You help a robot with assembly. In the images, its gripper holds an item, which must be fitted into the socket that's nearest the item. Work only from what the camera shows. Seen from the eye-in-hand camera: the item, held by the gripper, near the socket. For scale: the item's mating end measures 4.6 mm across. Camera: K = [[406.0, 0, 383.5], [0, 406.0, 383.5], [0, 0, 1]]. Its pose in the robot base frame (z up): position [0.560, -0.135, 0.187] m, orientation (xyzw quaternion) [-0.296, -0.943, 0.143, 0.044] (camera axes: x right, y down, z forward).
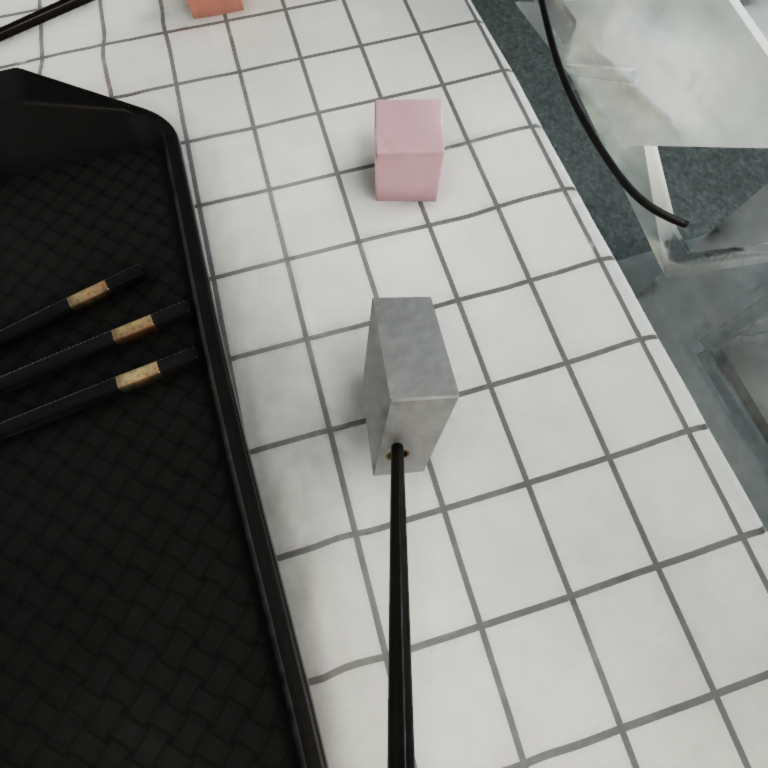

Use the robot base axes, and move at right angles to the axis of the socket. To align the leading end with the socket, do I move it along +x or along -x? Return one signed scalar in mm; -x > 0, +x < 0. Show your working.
Move right ≈ -0.5 mm, along [-0.90, 0.43, 0.05]
Move farther from the camera ≈ 9.2 mm, along [0.08, 0.29, -0.95]
x: -0.5 × -0.9 + 9.2 × 0.08 = 1.2 mm
Answer: -1.2
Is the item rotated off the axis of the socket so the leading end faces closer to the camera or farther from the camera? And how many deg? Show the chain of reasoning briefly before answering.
If it were straight, the item would be seen about 65° from end-on
It's seen about 60° from end-on
Its back end leans 65 - 60 = 5° closer to the camera, so its leading end points farther from the camera
Answer: 5° farther
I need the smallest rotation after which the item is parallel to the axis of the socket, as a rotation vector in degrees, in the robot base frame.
[-5, 0, 8]
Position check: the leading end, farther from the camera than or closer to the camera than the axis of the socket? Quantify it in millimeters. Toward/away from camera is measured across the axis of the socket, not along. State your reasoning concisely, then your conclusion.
Leading end at (397, 444), socket at (397, 455)
Gap along the axis ≈ 0.4 mm
Pushed straight in, it lands at (397, 443)
Its miss has a component of 11.5 px closer to the camera
Scale that way ≈ 1.25 px/mm
Offset = 11.5 / 1.25 = 9.2 mm
Answer: 9.2 mm closer
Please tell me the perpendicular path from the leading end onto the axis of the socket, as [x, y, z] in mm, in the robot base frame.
[1.1, 2.4, -8.8]
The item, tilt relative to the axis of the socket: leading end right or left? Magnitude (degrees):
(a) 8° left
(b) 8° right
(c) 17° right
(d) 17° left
b
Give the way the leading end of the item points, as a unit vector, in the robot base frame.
[-0.54, -0.76, -0.36]
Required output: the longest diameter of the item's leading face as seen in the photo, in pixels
12
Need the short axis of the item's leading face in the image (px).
6
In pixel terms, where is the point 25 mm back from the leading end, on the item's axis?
(398, 520)
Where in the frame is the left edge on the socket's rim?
(387, 456)
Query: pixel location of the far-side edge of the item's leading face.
(397, 447)
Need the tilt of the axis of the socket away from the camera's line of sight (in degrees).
66
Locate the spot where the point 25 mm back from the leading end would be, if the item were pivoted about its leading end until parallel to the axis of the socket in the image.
(410, 521)
